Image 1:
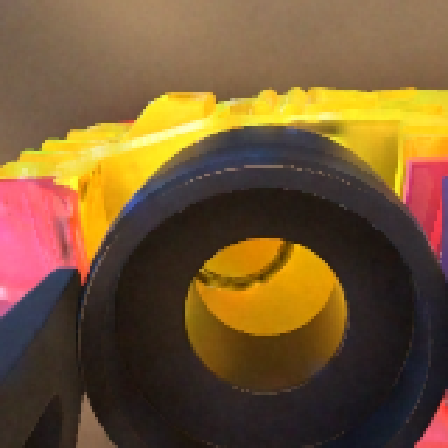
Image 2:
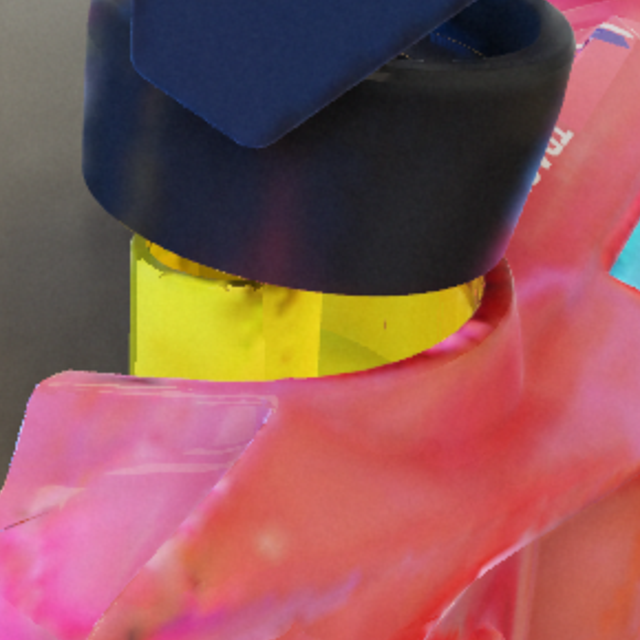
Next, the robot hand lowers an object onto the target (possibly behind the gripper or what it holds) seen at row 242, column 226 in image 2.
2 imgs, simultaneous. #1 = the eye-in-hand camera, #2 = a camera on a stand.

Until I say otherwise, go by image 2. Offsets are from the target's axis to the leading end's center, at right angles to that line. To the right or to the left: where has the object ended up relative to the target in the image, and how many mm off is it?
To the right, 6.3 mm
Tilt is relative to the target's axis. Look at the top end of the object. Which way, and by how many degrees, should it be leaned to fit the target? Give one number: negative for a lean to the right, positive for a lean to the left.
+7.9°
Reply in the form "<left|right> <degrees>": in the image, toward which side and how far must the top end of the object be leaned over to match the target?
left 7.9
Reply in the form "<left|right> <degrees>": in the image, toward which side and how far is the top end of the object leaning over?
right 7.9
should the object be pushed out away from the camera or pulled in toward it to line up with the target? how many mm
pulled in toward the camera, 3.2 mm
